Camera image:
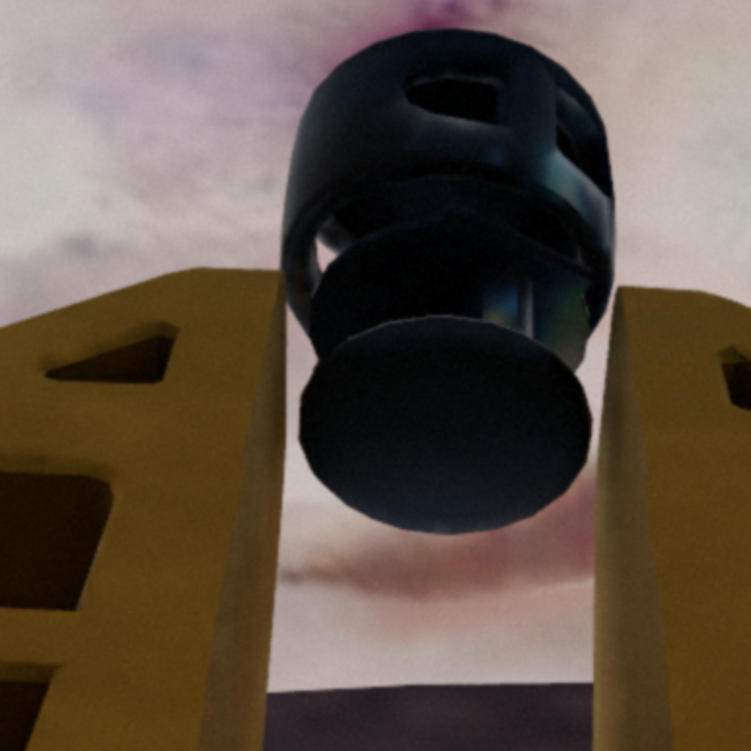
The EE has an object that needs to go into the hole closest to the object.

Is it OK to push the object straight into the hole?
Yes. It's lined up and straight, so slide it straight in.
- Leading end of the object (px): [449, 316]
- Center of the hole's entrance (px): [445, 285]
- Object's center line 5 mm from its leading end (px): [445, 398]
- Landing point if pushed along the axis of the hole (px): [450, 285]
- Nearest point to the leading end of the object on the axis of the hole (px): [443, 316]
